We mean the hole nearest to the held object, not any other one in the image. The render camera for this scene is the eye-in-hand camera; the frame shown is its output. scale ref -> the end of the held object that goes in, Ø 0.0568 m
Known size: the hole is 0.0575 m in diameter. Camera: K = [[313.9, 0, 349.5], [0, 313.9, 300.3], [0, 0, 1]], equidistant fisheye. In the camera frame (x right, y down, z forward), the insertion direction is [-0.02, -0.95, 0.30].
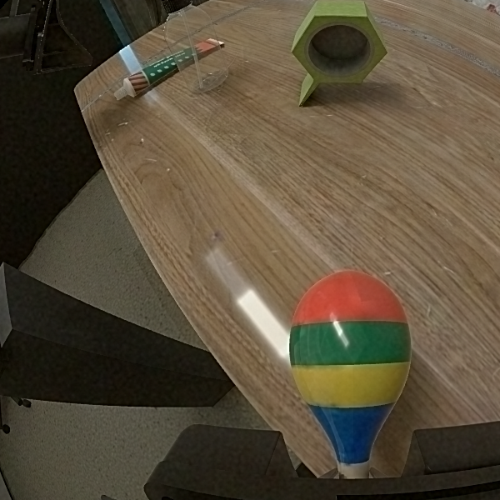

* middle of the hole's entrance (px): (339, 50)
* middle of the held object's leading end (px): (348, 271)
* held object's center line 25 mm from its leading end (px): (349, 322)
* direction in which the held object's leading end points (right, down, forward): [-0.03, -0.98, 0.18]
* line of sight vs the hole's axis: 27°
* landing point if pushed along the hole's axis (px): (342, 46)
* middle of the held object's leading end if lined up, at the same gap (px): (341, 275)
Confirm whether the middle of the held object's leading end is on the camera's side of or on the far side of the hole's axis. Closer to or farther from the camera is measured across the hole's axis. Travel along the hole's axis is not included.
camera's side
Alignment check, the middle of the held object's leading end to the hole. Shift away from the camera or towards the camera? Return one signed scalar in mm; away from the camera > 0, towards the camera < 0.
+5
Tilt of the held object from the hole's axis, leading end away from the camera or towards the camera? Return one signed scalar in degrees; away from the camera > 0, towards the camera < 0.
-7
